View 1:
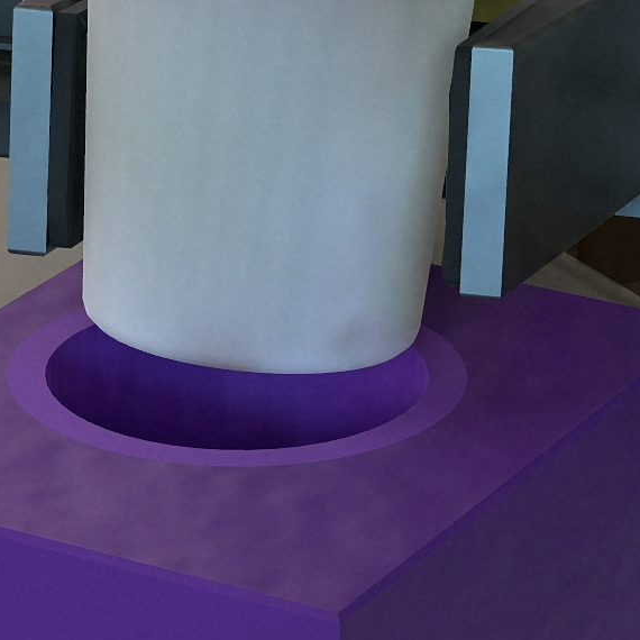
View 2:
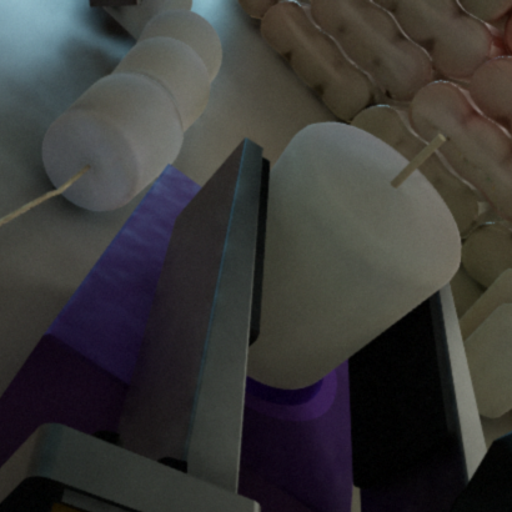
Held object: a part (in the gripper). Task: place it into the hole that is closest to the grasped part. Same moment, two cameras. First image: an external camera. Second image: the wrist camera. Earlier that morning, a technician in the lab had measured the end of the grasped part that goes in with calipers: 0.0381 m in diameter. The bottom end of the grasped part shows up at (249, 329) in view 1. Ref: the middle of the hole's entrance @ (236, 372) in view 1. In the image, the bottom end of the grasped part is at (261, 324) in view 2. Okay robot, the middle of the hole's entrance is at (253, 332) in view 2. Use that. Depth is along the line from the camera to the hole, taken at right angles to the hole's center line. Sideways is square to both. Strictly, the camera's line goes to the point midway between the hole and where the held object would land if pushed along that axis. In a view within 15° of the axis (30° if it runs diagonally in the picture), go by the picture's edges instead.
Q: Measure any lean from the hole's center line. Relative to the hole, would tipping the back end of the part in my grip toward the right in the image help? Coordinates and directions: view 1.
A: No

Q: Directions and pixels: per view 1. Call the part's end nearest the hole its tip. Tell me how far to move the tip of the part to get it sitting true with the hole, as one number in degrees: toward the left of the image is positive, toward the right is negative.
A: -5°

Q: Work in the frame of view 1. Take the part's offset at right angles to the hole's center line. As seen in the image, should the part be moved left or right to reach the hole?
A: Left

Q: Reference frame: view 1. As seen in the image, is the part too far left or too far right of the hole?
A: Too far right

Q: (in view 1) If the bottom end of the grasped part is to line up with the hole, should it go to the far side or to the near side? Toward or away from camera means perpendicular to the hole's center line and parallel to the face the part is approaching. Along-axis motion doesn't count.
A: Near side

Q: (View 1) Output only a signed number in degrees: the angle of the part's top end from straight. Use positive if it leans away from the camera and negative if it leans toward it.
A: 6

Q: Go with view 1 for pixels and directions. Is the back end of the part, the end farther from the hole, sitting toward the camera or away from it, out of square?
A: Away from it
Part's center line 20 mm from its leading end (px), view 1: (267, 138)
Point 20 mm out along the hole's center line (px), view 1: (238, 187)
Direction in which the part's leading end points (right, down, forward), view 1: [-0.09, 0.96, 0.27]
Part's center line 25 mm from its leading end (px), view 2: (329, 252)
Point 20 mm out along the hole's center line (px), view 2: (308, 271)
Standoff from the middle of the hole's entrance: 4.1 mm
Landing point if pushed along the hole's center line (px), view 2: (250, 336)
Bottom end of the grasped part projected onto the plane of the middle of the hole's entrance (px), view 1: (249, 366)
